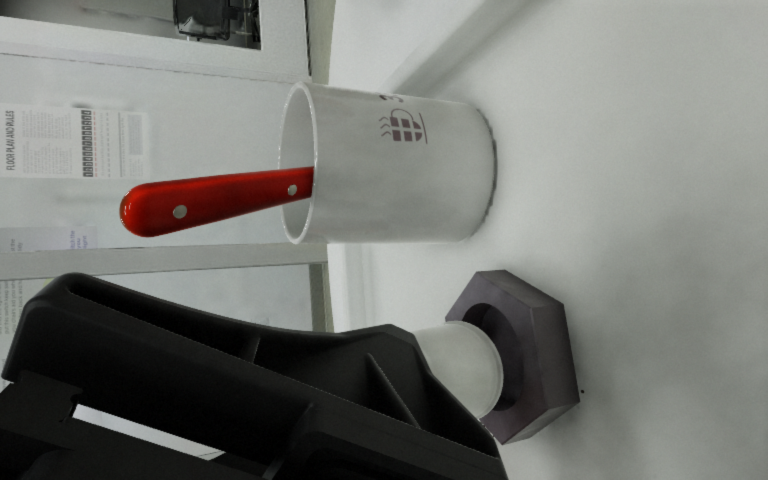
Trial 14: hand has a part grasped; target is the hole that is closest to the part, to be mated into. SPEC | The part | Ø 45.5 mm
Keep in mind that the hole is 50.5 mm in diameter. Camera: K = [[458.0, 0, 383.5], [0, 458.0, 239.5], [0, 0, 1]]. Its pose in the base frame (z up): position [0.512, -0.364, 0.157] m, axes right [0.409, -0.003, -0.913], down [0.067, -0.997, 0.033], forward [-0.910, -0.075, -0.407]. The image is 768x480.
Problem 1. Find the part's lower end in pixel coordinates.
(459, 369)
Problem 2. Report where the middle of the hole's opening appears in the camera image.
(487, 355)
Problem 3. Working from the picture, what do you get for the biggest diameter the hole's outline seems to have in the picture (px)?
110
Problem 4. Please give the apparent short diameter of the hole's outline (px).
62
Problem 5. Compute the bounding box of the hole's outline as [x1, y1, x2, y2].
[458, 303, 523, 411]
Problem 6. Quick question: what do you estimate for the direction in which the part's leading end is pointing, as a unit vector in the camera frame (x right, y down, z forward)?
[0.65, 0.10, 0.75]
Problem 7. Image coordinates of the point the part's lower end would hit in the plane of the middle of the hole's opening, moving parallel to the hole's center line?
(485, 365)
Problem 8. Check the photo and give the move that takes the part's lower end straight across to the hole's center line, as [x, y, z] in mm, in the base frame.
[1.9, 5.2, 0.0]
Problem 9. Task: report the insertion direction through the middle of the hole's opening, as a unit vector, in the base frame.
[0.00, 0.00, -1.00]
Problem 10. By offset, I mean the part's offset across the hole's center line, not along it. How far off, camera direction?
3.7 mm too far from the camera.
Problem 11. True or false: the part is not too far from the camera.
False
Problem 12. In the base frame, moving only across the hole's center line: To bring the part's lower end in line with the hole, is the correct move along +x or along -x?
+x
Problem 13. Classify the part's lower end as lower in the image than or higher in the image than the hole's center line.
Lower
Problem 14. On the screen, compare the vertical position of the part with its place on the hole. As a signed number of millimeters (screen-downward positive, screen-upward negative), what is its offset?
+4.0 mm
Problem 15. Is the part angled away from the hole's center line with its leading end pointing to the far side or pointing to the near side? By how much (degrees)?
26.4° to the far side
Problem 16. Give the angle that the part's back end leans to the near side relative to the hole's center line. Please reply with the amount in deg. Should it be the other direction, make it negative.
26.4
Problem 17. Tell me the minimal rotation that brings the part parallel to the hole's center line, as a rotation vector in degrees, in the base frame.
[9, -25, 0]
